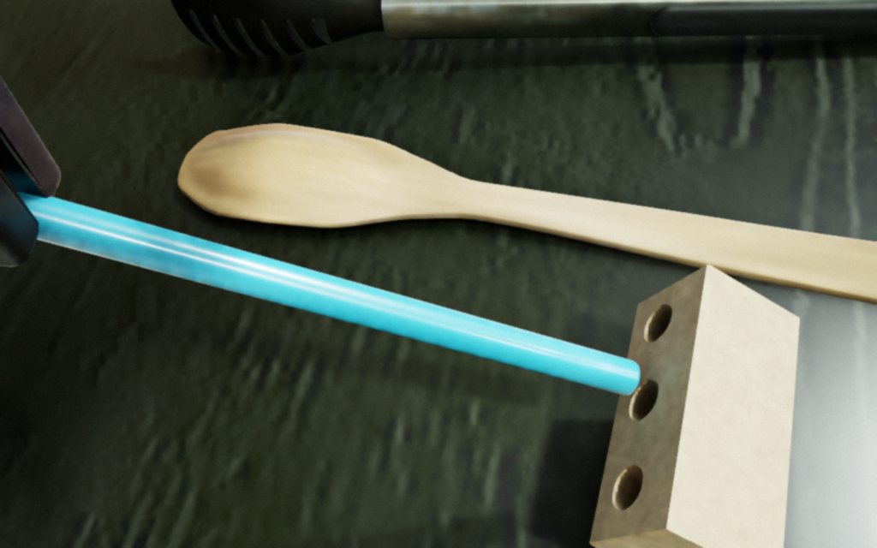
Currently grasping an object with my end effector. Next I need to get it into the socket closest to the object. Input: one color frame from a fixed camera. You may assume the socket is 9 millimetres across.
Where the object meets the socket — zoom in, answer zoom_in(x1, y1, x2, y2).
zoom_in(500, 290, 670, 460)
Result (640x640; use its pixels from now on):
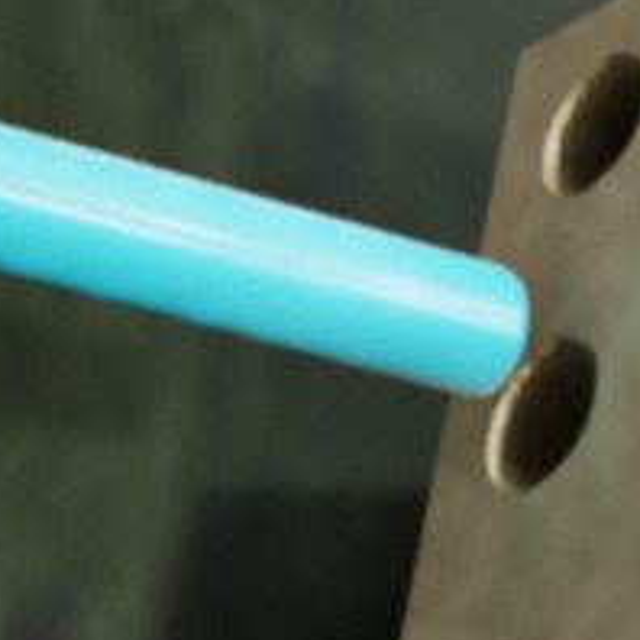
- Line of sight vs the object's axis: 58°
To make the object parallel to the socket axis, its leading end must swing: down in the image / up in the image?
Down
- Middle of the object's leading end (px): (497,334)
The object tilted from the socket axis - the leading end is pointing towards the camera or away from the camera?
Away
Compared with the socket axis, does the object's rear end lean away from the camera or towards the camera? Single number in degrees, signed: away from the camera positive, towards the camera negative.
-5
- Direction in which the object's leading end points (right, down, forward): [0.92, 0.27, 0.30]
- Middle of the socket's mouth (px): (541,414)
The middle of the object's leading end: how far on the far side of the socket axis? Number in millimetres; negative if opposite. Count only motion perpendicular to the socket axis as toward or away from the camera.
2.8
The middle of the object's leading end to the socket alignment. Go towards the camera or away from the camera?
Towards
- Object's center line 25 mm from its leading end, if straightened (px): (106,124)
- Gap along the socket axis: 2.9 mm
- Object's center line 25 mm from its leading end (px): (84,220)
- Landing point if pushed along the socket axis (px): (541,357)
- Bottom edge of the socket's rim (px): (500,490)
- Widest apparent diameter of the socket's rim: 168 px
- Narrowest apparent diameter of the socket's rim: 88 px
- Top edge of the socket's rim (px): (581,338)
